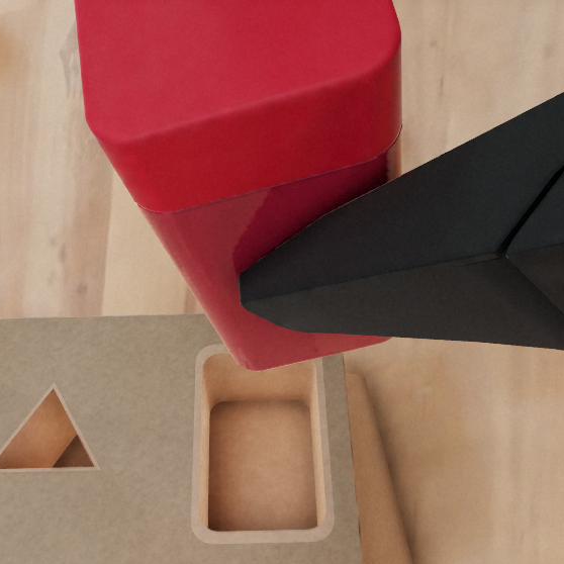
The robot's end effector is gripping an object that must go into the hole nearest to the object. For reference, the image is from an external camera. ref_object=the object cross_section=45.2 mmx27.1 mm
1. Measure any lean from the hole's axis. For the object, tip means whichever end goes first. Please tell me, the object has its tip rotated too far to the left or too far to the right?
Too far to the right.
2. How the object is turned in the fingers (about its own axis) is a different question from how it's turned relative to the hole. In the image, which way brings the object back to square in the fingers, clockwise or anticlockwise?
clockwise
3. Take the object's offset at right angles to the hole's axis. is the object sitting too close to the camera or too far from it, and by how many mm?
too far from the camera, 7.0 mm
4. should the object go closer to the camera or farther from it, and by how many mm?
closer to the camera, 7.0 mm
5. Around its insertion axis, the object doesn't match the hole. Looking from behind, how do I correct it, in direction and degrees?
Clockwise by 7°
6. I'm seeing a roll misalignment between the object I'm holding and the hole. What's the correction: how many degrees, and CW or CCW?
7° CW
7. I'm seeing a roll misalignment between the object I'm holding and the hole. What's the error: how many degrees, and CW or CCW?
7° CCW
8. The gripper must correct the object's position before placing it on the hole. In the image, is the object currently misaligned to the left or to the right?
To the right
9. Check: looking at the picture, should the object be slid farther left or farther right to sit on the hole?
Farther left
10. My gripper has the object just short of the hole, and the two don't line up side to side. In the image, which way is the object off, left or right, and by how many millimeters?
Right, 6.1 mm
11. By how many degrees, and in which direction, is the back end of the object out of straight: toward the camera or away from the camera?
10°, toward the camera
